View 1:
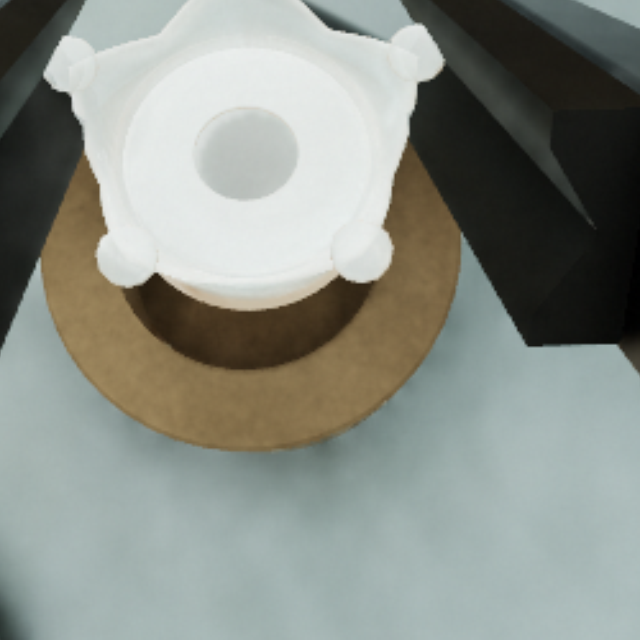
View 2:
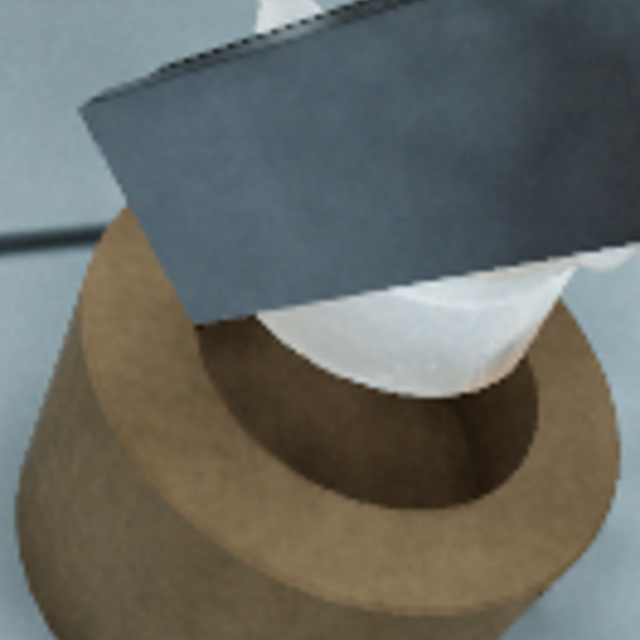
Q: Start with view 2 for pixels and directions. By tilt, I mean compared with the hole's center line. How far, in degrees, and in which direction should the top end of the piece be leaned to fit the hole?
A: 5° to the right
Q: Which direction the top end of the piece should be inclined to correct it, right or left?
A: It should be inclined to the right.
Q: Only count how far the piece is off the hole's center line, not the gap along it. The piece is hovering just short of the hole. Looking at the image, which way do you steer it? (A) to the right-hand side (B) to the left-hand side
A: A
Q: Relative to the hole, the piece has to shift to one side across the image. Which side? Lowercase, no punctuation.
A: right
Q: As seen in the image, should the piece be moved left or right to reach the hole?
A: Right
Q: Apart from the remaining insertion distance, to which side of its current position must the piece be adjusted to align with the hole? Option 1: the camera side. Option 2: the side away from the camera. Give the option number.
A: 1
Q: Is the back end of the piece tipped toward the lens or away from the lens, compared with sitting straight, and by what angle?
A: Away from the lens, 4°
